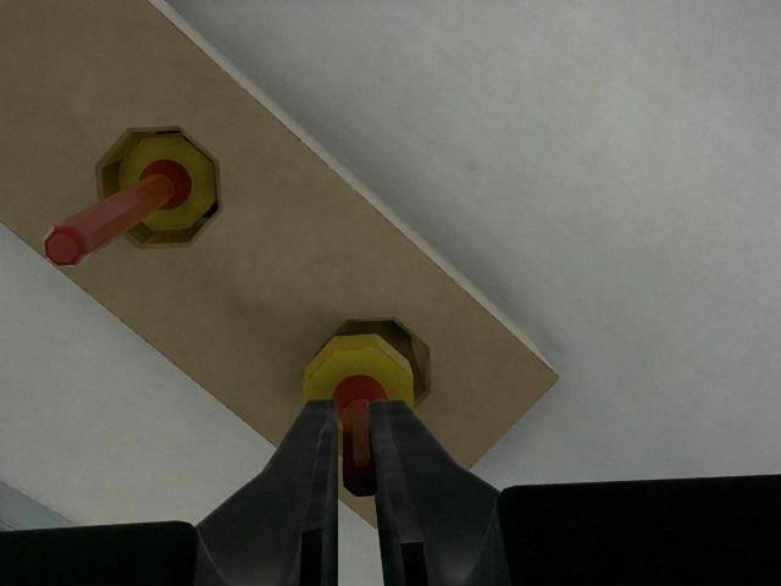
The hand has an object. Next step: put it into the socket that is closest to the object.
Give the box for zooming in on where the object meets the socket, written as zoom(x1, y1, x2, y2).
zoom(250, 260, 480, 490)
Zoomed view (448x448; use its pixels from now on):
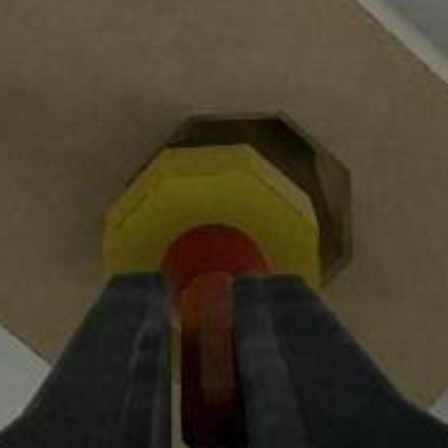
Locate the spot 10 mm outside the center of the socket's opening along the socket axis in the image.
[244, 249]
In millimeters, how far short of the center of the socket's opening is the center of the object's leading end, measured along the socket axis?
2 mm
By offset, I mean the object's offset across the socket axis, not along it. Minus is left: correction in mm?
3 mm
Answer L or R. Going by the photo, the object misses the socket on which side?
L
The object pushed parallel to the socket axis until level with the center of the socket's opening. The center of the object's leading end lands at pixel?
[209, 200]
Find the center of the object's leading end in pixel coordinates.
[210, 206]
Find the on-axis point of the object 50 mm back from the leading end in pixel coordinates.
[216, 341]
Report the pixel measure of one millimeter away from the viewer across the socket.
8.2
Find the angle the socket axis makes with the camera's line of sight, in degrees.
18°
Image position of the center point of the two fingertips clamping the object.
[212, 251]
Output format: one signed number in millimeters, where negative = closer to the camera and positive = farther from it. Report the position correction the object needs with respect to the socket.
3
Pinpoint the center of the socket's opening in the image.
[240, 221]
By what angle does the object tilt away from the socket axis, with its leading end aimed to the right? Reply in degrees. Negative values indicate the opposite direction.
1
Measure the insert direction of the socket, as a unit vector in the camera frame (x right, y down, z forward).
[-0.07, -0.22, 0.97]
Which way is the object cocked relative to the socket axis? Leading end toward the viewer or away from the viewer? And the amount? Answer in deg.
away, 4°
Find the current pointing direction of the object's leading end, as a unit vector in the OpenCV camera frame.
[-0.05, -0.16, 0.99]
